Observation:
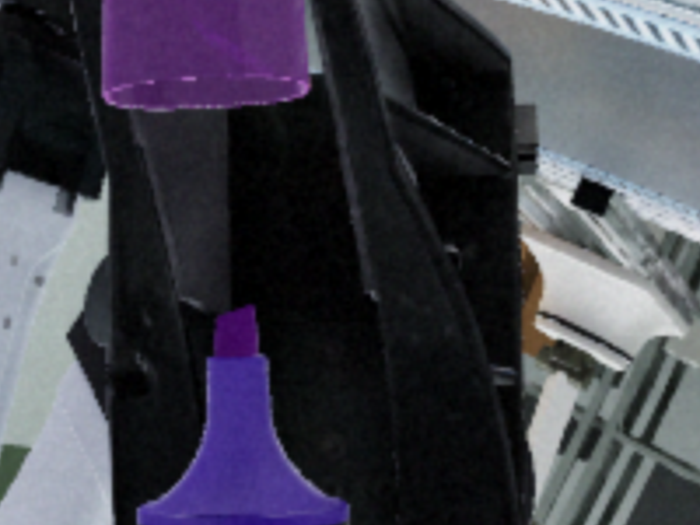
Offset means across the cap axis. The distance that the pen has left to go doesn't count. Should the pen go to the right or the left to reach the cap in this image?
The left

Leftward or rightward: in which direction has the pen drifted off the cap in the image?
Rightward
